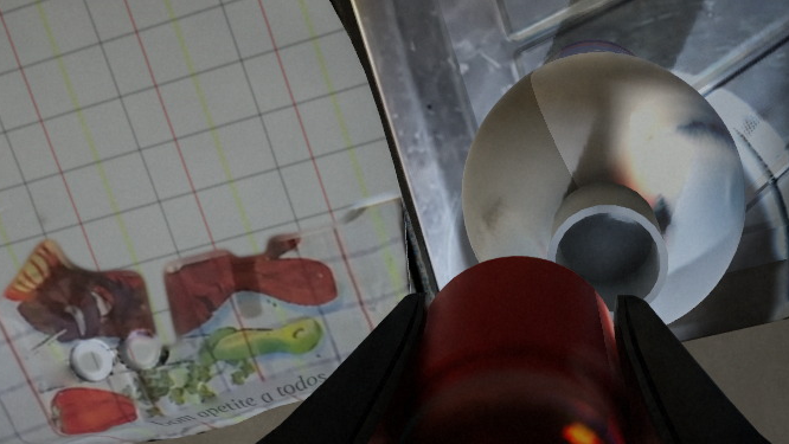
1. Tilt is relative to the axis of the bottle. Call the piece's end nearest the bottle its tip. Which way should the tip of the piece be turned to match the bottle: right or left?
Right
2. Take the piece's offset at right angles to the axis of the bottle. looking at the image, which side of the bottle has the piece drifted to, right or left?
left
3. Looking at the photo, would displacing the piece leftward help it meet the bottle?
No
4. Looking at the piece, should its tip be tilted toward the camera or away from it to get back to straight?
away
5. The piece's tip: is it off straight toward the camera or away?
Toward, by 5°.
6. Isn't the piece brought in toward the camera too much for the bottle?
No
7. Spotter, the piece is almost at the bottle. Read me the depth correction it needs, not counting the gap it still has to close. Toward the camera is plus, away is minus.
+2 mm
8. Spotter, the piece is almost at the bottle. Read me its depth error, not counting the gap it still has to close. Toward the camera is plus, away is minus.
-2 mm
